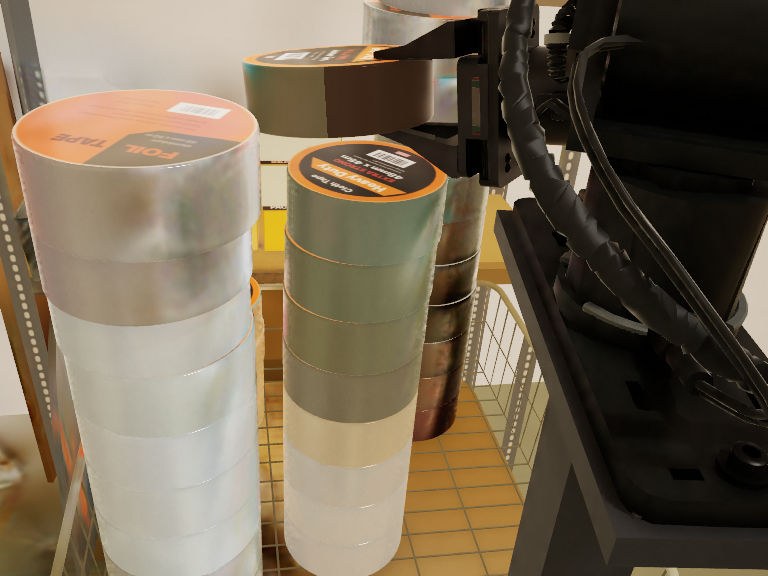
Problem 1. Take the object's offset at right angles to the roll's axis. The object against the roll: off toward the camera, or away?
toward the camera
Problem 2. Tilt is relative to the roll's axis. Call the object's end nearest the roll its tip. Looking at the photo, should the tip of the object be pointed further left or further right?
It should be pointed further left.
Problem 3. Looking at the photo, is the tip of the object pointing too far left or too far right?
It's pointing too far right.
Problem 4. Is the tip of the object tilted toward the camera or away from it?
toward
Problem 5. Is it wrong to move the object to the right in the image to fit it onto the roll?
No
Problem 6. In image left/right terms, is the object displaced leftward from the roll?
Yes
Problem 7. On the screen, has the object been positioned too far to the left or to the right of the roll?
It has been positioned too far to the left.
